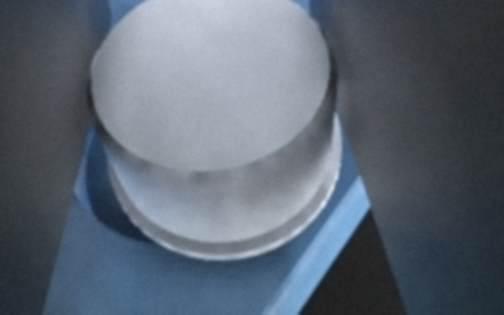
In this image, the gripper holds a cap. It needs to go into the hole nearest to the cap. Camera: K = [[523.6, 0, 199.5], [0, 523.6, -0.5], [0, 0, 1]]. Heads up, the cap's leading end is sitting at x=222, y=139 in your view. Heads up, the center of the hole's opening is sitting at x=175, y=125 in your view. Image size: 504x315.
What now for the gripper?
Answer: Tilt the cap's rear end 4° towards the camera, pivoting on its leading end. Shift the cap 6 mm left and 6 mm away from the camera. Then guide it straight in.
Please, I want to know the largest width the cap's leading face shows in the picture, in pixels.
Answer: 232 px
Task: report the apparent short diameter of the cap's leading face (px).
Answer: 207 px
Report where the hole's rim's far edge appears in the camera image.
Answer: x=154, y=40
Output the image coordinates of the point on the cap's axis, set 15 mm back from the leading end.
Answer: x=210, y=73
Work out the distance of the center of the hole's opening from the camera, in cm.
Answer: 8.2 cm
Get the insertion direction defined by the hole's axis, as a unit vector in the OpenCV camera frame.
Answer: [0.13, 0.66, 0.74]
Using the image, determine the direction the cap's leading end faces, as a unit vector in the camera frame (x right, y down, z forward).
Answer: [0.13, 0.71, 0.69]
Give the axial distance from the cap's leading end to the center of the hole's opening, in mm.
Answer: 4 mm
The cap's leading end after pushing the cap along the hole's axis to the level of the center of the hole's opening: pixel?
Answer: x=224, y=150
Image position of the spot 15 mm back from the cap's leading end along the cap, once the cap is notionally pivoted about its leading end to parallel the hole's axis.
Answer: x=209, y=81
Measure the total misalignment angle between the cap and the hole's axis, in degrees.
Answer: 4°
